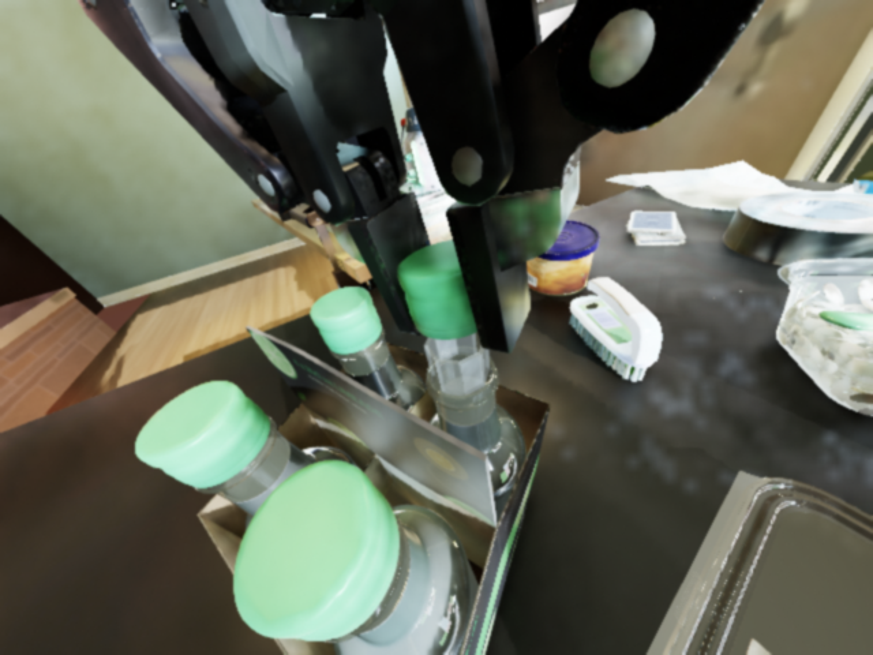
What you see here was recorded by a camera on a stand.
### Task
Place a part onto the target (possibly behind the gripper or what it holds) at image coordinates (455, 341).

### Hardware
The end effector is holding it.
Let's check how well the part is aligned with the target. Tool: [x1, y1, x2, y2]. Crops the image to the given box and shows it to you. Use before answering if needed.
[370, 250, 530, 410]
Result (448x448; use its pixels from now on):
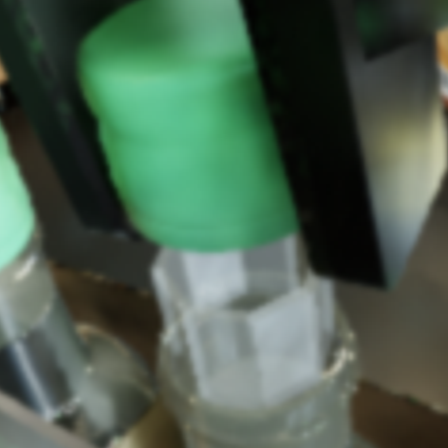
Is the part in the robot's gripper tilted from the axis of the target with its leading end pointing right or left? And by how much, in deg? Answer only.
Right, 4 degrees
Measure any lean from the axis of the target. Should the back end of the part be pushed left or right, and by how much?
Right, 4°
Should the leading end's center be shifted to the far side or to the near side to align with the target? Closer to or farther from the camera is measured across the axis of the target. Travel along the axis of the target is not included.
Near side
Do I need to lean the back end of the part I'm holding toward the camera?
Yes.
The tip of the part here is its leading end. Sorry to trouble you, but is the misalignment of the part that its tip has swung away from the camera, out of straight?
No
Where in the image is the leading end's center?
[239, 179]
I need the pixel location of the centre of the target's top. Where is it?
[239, 256]
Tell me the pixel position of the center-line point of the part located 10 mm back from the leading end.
[219, 97]
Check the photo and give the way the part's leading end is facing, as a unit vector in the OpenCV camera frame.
[0.24, 0.79, 0.56]
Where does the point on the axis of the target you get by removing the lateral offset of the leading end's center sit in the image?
[229, 194]
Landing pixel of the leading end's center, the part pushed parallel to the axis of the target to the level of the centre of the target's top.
[248, 240]
